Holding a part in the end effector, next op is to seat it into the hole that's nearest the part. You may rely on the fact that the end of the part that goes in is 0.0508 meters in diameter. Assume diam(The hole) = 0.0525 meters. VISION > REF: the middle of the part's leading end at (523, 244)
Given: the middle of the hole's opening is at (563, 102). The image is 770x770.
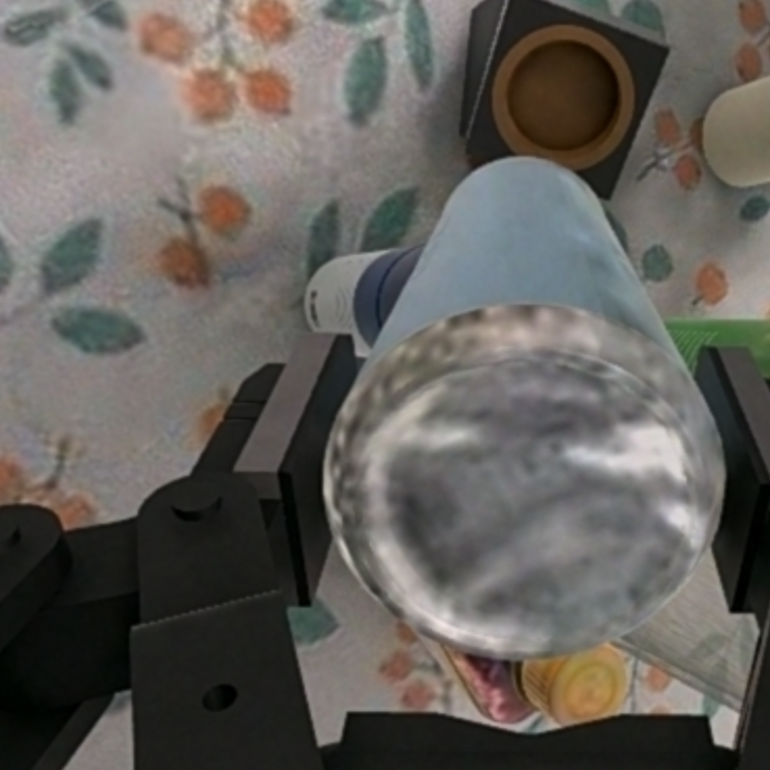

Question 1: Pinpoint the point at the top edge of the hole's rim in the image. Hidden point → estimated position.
(563, 39)

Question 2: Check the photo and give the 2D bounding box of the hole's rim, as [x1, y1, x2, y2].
[505, 40, 621, 159]

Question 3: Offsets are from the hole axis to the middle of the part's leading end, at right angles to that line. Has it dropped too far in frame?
Yes

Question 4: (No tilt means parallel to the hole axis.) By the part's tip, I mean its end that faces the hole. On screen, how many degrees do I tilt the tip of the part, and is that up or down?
9°, up

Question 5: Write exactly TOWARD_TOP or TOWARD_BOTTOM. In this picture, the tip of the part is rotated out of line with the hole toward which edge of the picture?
TOWARD_BOTTOM

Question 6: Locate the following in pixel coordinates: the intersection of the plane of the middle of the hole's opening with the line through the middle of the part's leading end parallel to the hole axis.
(521, 108)

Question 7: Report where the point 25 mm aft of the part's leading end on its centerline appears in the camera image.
(524, 267)

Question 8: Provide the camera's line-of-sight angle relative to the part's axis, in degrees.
14

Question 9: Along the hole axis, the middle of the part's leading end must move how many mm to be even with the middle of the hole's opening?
Unclear from nearly end-on: roughly 138 to 179 mm. A look from the side would settle it.

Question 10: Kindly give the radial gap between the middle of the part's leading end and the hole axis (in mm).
19.0
